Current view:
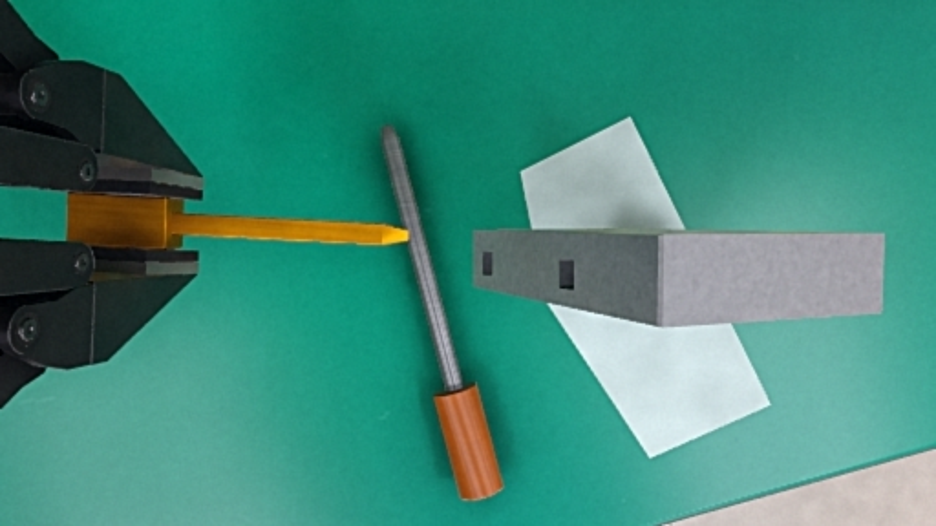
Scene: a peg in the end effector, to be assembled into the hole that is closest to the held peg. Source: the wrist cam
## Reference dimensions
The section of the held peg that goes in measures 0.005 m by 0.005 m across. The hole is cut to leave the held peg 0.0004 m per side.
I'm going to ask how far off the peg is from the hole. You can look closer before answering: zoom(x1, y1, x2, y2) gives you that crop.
zoom(280, 90, 570, 380)
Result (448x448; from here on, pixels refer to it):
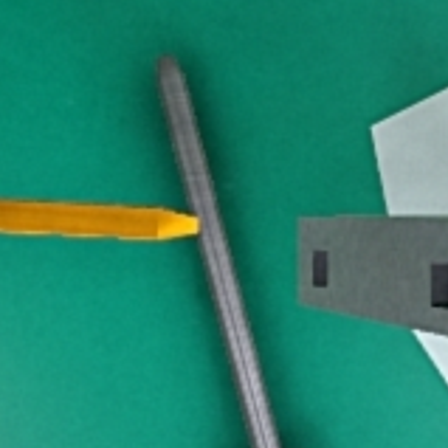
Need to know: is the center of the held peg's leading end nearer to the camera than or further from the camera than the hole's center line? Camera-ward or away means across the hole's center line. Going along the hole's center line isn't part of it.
Further
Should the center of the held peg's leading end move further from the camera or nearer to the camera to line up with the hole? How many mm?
5 mm nearer
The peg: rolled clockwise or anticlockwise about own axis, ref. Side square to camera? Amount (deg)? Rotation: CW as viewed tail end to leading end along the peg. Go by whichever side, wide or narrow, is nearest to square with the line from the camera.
Unclear from this view: somewhere between 12 degrees clockwise and 29 degrees anticlockwise. A closer look or another angle would help.
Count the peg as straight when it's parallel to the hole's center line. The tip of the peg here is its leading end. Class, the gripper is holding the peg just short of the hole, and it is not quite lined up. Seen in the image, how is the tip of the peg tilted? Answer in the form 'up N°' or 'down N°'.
down 4°
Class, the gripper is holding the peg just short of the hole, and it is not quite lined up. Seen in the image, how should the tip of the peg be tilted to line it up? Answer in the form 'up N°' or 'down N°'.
up 4°
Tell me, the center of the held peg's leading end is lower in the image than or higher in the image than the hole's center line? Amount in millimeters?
7 mm higher
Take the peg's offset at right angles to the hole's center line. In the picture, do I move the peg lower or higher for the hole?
Move it lower in the picture.
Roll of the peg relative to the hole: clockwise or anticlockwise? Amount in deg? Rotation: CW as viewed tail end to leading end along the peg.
Hard to tell from this view: somewhere between 36 degrees clockwise and 4 degrees anticlockwise. I'd look again from closer, or from another side.
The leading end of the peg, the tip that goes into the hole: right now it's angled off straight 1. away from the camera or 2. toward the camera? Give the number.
2
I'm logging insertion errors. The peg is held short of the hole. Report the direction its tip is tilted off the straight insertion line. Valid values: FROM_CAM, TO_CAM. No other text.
TO_CAM
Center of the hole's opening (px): [320, 268]
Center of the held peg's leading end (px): [199, 225]
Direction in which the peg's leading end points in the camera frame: [1.00, 0.05, 0.06]
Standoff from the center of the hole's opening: 18 mm
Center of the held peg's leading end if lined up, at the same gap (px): [209, 271]
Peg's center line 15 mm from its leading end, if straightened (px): [102, 225]
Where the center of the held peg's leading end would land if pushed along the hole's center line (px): [307, 224]
